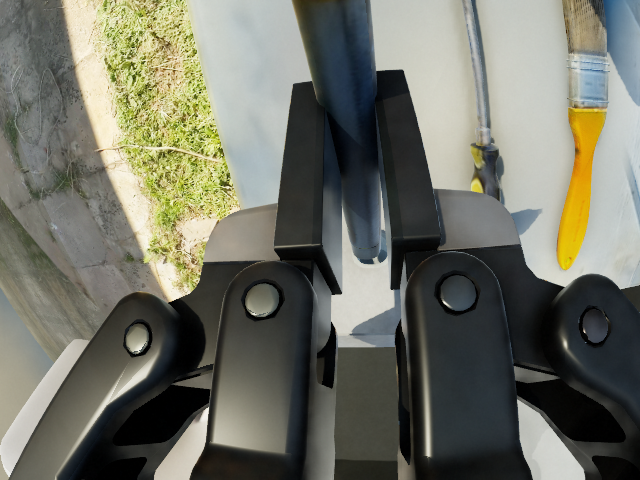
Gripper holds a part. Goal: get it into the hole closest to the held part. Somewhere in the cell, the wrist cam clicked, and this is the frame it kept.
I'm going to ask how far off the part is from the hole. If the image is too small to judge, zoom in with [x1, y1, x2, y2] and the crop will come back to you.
[310, 180, 410, 280]
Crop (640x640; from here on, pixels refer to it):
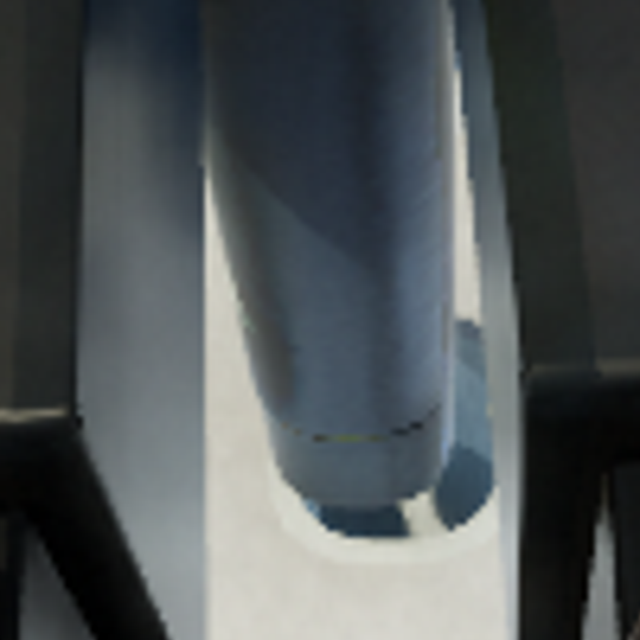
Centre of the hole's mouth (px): (395,444)
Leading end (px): (361,429)
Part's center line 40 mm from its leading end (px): (320,56)
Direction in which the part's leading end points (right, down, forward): [0.17, 0.41, 0.90]
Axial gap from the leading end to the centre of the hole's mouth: 3.3 mm
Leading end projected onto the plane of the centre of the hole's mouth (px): (366,453)

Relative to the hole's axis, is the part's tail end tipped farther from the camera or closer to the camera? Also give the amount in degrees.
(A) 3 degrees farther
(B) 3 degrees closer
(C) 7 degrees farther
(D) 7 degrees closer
B

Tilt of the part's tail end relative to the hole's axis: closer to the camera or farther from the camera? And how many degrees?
Closer, 3 degrees

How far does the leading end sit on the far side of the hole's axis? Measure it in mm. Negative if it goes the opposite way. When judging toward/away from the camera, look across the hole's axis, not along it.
-0.1
